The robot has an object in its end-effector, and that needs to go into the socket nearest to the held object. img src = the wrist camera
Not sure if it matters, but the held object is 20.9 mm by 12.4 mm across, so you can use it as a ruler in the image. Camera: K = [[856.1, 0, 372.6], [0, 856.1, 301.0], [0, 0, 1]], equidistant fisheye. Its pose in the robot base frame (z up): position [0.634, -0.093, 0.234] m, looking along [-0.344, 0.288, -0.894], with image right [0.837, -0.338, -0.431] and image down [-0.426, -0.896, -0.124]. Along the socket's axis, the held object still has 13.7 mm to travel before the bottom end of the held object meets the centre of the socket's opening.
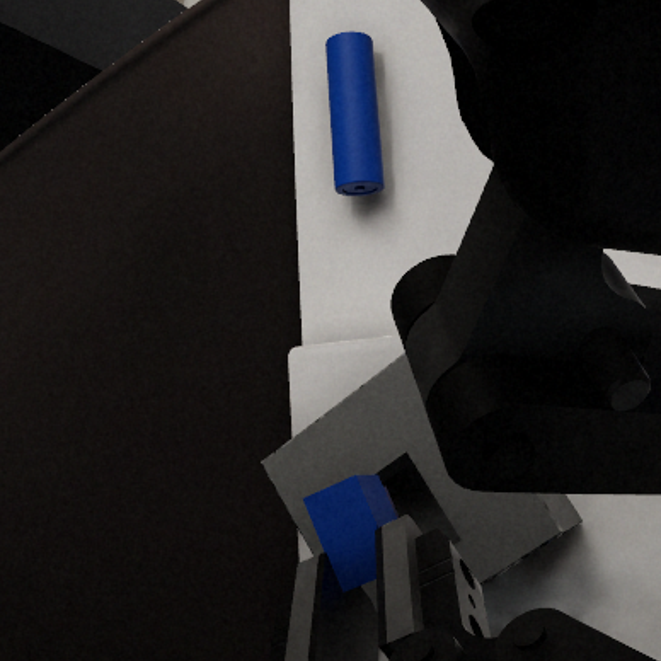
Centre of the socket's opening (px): (406, 513)
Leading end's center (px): (384, 526)
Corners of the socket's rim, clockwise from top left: (355, 488), (406, 451), (461, 540), (406, 574)
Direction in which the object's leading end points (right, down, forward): [0.29, 0.19, 0.94]
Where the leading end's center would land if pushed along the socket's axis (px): (407, 520)
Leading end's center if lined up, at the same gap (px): (383, 519)
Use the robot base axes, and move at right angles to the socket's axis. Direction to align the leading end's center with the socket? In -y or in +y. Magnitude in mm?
+y, 1.6 mm
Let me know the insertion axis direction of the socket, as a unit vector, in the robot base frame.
[0.00, 0.00, -1.00]
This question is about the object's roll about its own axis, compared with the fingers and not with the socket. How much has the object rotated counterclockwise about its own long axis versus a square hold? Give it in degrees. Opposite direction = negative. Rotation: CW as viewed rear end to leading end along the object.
-1
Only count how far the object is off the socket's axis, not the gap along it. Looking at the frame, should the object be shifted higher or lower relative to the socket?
Higher
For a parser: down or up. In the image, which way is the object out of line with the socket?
down
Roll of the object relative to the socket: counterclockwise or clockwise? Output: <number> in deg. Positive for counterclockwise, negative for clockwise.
-9
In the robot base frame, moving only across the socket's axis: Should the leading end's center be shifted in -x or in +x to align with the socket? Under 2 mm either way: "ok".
ok
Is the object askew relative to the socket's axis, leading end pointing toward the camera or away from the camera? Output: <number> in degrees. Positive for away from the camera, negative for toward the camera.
9
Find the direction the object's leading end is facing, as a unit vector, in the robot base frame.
[-0.16, 0.00, -0.99]
